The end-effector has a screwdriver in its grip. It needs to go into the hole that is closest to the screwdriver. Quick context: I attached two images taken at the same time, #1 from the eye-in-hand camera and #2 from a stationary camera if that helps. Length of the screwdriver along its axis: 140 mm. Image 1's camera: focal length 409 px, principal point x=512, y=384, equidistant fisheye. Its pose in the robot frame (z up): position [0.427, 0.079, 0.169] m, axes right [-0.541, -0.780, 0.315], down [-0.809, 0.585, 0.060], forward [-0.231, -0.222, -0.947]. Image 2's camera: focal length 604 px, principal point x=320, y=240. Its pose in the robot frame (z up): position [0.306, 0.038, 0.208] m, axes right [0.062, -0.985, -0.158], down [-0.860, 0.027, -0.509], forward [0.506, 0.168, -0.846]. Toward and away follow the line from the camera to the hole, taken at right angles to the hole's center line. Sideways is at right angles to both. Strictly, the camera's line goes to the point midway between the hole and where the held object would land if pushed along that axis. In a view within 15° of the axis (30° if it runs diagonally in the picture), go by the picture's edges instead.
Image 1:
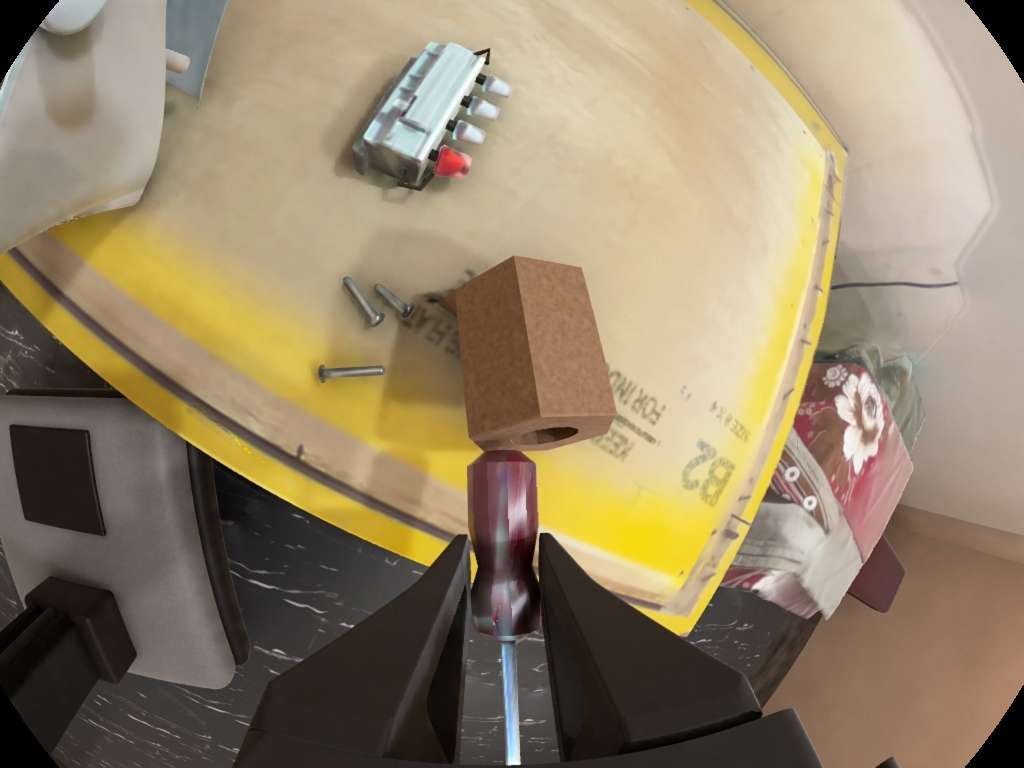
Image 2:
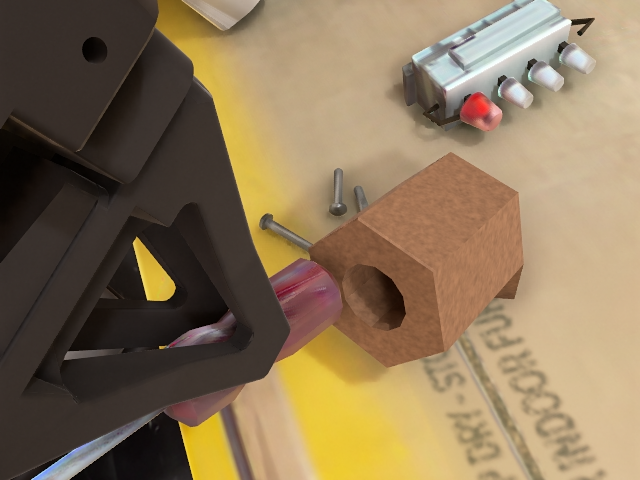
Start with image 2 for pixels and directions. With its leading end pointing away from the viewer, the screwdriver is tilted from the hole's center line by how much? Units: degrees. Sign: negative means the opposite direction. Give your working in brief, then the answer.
If it were straight, the screwdriver would be seen about 52° from end-on
It's seen about 58° from end-on
Its rear end leans 58 - 52 = 6° away from the viewer, so its leading end points toward the viewer
=> -6

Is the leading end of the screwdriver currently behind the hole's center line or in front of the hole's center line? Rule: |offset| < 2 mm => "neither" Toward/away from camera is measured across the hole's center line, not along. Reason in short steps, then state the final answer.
Image 2: leading end at x=325, y=283, hole at x=372, y=297
Image 1: leading end at x=501, y=452, hole at x=544, y=436
Let g be the gap along the axis, d the offset away from image 2's camera, and s the offset downward in image 2
s ≈ -11.8 mm
In image 2 it looks 7.6 mm out along the axis: 0.76 g + 0.65 d + 0.03 s = 7.6
In image 1 it looks -13.5 mm across the axis (right is positive): -0.77 d + 0.64 s = -13.5
Solving: g = 3.9 mm, d = 7.7 mm
=> Behind
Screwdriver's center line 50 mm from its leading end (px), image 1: x=507, y=617
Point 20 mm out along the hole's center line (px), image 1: x=554, y=500
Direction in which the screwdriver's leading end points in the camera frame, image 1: [-0.03, -0.95, 0.31]
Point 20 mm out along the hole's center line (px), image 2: x=329, y=336
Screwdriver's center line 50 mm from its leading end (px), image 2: x=182, y=385
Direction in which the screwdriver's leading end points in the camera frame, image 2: [0.69, -0.45, 0.56]
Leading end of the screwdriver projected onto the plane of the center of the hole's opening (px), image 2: x=332, y=277
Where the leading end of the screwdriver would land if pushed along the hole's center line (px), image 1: x=500, y=440

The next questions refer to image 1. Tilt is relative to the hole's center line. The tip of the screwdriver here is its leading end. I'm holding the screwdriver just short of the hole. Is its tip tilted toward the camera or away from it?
Toward the camera.

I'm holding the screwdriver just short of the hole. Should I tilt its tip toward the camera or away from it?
Away from the camera.

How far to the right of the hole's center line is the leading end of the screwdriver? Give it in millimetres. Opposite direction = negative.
-13.7
